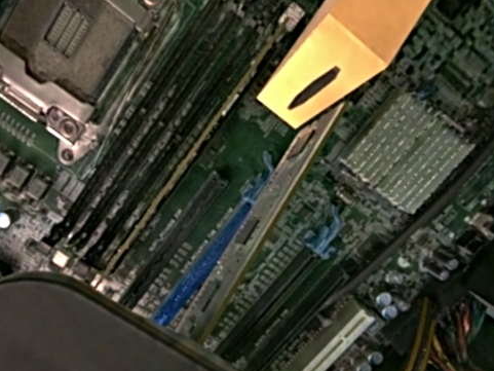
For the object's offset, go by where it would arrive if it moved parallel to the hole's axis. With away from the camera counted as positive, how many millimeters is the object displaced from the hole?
2.3 mm
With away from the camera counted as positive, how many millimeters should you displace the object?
-2.3 mm
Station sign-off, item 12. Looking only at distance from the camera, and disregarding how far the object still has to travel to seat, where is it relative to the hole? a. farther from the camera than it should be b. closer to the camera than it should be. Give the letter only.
a
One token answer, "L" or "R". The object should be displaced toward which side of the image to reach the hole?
L
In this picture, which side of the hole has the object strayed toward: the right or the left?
It has strayed toward the right.
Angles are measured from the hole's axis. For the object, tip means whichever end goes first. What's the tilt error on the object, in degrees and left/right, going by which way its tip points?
2° left
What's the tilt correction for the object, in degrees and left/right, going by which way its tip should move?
2° right
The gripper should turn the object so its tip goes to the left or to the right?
So the tip goes to the right.
